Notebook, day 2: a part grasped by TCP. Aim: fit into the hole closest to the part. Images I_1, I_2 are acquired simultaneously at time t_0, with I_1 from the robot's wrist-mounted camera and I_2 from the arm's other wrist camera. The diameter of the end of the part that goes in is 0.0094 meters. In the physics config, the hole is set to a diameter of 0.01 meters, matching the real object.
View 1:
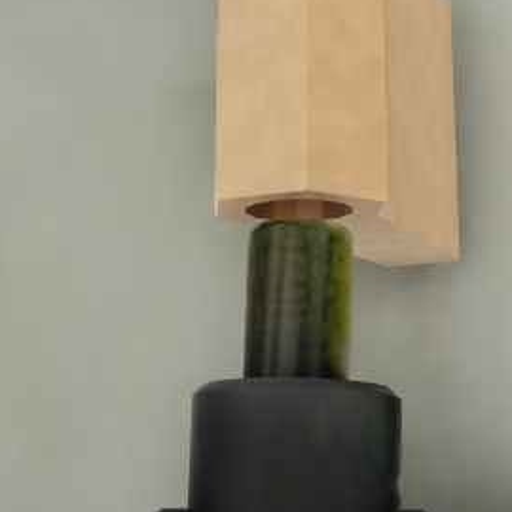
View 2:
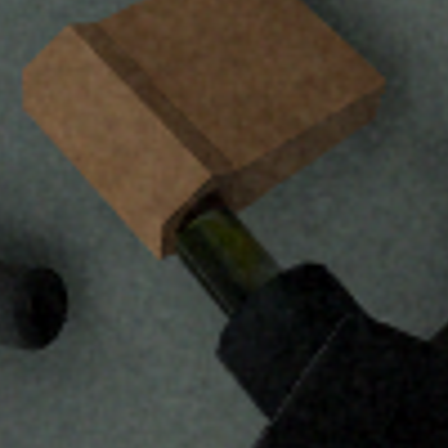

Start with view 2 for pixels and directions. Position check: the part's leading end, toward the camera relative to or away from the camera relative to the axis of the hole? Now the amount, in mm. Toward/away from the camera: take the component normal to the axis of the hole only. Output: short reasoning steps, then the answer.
View 2: leading end at (201, 229), hole at (205, 212)
View 1: leading end at (300, 229), hole at (298, 210)
Let g be the gap along the axis, d the offset away from view 2's camera, and s the offset to the right in view 2
s ≈ -1.9 mm
In view 2 it looks 1.2 mm out along the axis: 0.92 g + 0.38 d = 1.2
In view 1 it looks 0.1 mm across the axis (right is positive): -0.63 d + 0.77 s = 0.1
Solving: g = 2.3 mm, d = -2.5 mm
Answer: 2.5 mm toward
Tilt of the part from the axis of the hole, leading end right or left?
Right
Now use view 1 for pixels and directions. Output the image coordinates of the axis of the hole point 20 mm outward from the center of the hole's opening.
(299, 435)
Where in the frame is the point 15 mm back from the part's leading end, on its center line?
(296, 401)
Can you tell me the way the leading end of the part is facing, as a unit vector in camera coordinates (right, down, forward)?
[0.02, -0.95, 0.30]
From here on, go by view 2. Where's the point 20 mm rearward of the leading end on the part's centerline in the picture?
(298, 344)
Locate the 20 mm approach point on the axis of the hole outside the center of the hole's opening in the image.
(305, 320)
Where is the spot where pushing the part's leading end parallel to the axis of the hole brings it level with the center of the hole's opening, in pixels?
(190, 217)
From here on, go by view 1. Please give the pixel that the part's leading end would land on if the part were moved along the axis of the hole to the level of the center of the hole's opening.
(300, 203)
